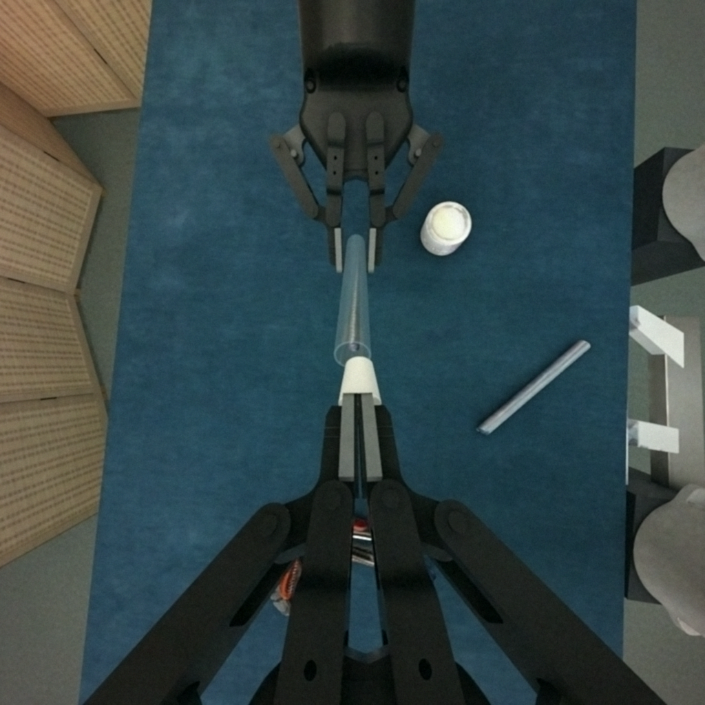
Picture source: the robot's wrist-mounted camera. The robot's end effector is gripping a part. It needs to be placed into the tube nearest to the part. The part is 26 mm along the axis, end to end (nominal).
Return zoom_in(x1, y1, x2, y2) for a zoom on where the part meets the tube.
zoom_in(310, 330, 410, 430)
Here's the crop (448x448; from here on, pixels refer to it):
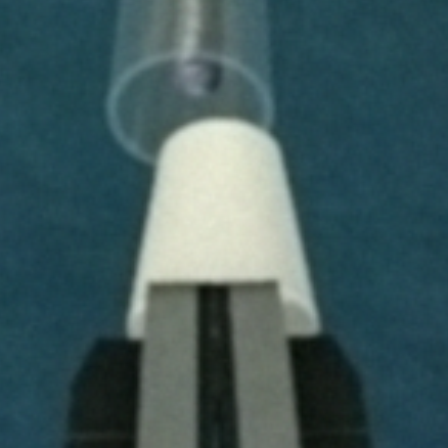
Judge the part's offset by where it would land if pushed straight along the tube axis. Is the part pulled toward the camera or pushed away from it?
pushed
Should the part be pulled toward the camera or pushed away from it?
pulled
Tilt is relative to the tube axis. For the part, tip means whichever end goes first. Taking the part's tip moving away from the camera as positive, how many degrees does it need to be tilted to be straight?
4°
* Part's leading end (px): (220,156)
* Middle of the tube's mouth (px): (190,116)
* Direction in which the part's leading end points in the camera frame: [0.01, -0.72, 0.69]
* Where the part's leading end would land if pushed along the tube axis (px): (220,140)
